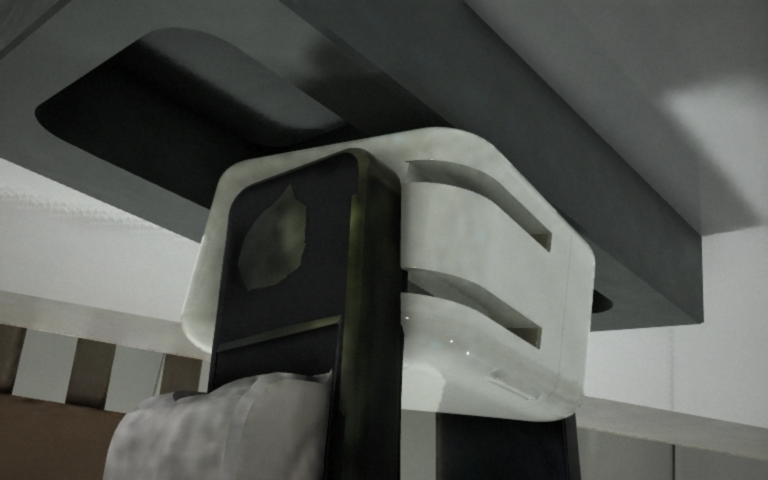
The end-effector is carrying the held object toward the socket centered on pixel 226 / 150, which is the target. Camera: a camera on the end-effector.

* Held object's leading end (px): [414, 201]
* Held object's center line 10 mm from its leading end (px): [403, 263]
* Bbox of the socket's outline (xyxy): [17, 9, 435, 229]
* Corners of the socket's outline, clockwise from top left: [17, 119], [182, 9], [435, 181], [250, 229]
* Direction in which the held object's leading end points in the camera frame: [0.18, -0.93, 0.33]
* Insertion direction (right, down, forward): [0.14, -0.92, 0.37]
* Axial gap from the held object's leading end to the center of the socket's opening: 4.4 mm
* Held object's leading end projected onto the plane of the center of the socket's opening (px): [417, 175]

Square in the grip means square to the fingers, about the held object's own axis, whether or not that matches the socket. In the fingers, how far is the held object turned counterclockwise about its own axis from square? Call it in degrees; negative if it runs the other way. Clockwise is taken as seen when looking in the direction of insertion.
1

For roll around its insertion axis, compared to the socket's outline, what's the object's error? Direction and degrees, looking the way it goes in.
Clockwise 7°

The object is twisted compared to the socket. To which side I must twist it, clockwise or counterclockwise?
Counterclockwise

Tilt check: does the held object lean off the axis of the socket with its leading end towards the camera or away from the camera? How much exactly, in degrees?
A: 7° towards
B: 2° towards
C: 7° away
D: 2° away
B

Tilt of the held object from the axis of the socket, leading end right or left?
Right

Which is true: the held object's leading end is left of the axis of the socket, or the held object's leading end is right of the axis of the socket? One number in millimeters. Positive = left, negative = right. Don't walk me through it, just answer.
-29.6

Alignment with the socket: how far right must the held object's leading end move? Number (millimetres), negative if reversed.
-29.6
